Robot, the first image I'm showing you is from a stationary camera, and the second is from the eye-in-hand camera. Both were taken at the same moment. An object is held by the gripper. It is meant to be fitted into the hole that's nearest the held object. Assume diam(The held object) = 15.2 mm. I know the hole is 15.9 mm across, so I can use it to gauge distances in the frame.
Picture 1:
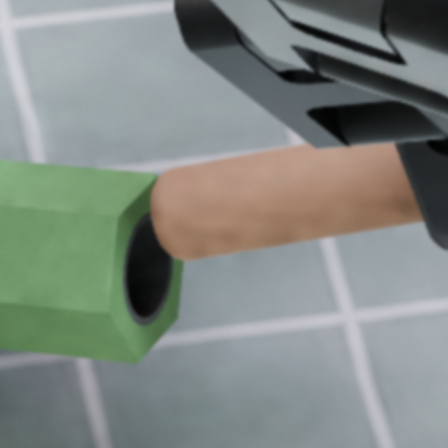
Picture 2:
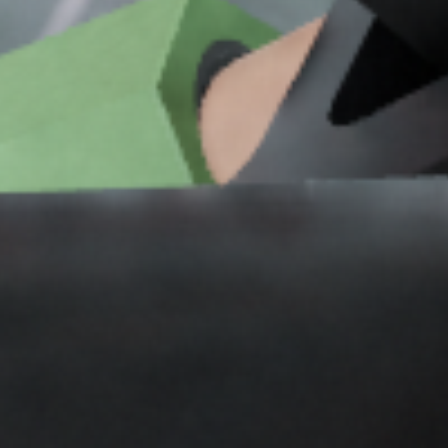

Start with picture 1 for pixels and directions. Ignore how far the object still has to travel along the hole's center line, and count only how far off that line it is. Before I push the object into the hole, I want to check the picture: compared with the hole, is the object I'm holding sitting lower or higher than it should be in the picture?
higher
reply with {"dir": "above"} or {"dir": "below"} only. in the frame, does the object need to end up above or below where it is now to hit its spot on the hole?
{"dir": "below"}
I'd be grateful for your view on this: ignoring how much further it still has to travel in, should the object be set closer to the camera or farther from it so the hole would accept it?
farther
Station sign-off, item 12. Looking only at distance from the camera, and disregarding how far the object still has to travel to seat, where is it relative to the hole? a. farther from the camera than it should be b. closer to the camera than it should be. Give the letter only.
b
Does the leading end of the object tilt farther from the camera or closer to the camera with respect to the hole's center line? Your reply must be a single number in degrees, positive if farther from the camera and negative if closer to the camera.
1.3
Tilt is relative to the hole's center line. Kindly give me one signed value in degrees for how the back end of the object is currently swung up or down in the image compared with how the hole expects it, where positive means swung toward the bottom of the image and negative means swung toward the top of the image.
-13.6°
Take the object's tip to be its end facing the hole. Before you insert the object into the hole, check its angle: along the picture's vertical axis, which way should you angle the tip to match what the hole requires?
Up
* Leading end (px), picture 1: [164, 217]
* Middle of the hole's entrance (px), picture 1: [148, 268]
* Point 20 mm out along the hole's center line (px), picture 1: [261, 279]
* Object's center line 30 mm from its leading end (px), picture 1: [335, 187]
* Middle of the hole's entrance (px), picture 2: [251, 131]
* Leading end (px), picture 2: [248, 150]
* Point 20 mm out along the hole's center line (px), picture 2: [434, 66]
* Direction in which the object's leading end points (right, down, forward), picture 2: [-0.73, 0.38, 0.56]
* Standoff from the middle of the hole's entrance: 0.5 cm
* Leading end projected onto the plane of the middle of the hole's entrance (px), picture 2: [205, 165]
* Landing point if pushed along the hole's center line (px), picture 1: [138, 214]
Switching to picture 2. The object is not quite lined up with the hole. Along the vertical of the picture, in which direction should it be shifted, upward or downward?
Upward
